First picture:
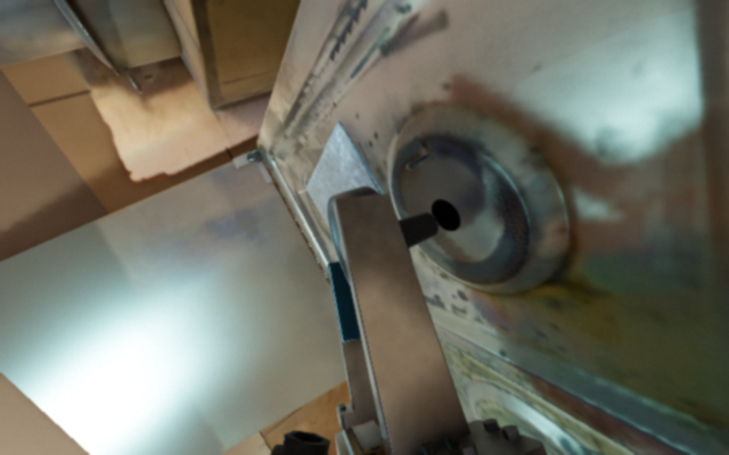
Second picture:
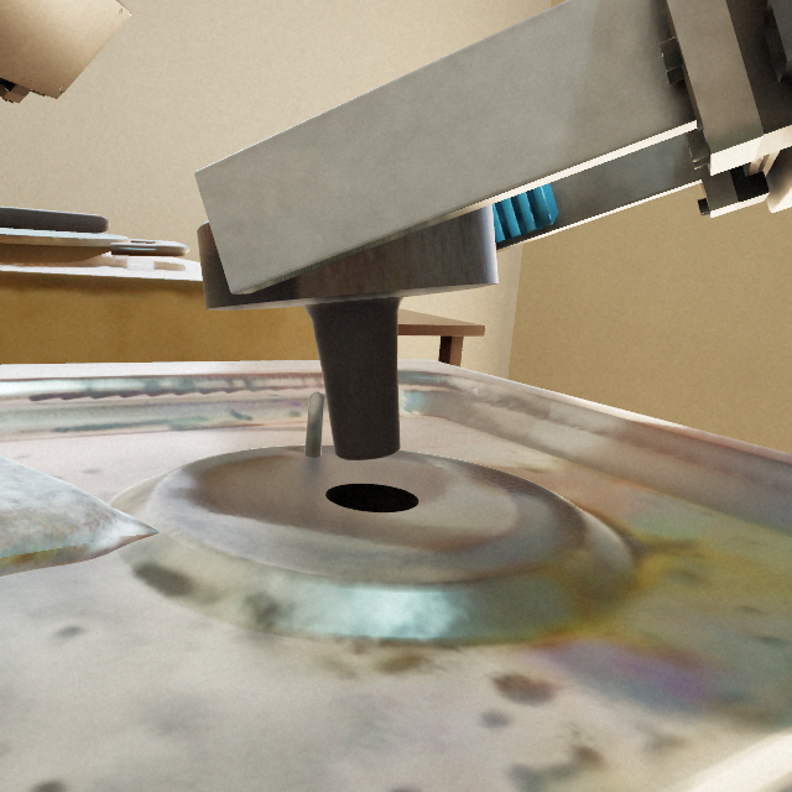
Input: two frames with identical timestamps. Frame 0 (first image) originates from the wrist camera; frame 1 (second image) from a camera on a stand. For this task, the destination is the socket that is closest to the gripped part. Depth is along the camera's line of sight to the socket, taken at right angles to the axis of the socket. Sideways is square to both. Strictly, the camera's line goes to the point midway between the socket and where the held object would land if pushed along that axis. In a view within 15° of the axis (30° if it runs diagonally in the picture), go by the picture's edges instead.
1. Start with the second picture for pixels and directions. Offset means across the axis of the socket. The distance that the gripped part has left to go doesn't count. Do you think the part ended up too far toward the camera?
Yes

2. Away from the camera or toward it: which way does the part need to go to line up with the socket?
away

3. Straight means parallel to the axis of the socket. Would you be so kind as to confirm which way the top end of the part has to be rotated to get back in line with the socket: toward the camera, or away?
Toward

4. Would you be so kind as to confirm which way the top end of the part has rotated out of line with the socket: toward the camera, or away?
Away

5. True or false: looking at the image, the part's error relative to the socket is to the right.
False

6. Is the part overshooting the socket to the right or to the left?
left

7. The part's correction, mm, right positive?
2 mm

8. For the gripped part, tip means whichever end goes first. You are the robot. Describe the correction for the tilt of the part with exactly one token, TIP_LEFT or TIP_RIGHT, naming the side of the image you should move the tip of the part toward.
TIP_LEFT

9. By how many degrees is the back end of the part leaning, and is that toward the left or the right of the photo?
10.2°, toward the left.
